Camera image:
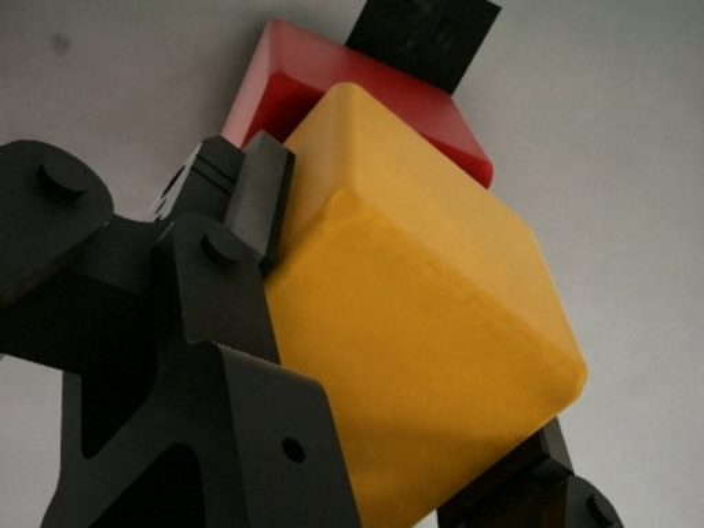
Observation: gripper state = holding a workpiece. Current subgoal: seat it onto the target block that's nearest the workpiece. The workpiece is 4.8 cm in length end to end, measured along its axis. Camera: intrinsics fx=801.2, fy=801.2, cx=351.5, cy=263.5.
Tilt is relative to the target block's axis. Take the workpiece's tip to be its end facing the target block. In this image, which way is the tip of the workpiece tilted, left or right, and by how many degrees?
Right, 5 degrees
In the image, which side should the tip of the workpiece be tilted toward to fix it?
Left
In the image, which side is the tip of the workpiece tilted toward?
Right
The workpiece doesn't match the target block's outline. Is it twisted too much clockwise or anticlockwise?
clockwise
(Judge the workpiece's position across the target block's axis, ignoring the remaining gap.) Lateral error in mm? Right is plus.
3.5 mm
